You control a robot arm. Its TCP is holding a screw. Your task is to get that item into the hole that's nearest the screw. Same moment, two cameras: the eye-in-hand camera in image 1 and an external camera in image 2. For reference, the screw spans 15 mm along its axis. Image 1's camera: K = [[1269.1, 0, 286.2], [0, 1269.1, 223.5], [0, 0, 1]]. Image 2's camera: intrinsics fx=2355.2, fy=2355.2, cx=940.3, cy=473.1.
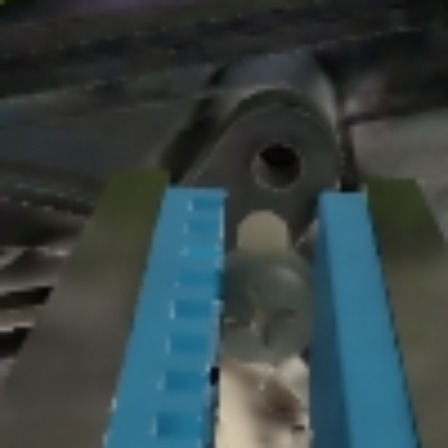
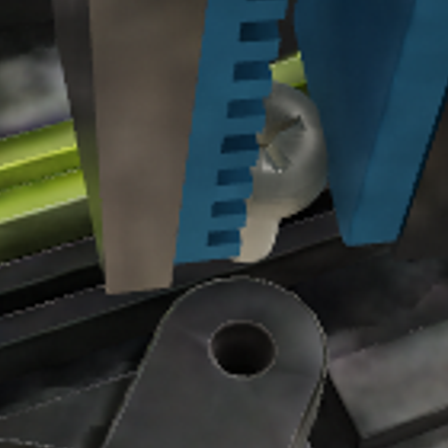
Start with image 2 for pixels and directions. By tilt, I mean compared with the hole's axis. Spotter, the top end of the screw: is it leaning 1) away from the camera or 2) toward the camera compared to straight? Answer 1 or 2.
2
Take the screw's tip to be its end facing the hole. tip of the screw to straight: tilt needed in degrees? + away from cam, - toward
-4°
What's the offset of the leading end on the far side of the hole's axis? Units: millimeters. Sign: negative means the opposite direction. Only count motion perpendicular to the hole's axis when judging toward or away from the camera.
-0.8
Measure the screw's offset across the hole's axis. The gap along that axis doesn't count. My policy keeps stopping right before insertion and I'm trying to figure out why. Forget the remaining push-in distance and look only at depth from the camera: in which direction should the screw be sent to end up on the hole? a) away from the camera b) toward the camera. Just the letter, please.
a
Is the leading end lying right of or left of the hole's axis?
left
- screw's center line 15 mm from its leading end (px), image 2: [262, 136]
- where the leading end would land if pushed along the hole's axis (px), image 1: [267, 171]
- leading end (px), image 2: [243, 237]
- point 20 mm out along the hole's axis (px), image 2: [258, 219]
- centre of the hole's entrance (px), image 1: [278, 166]
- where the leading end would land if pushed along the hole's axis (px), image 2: [230, 357]
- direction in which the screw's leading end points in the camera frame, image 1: [-0.01, -0.37, 0.93]
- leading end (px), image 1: [263, 233]
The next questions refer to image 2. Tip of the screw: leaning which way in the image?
Left
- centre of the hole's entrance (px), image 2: [242, 349]
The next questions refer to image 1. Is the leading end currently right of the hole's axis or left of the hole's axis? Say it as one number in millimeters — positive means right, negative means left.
-1.0
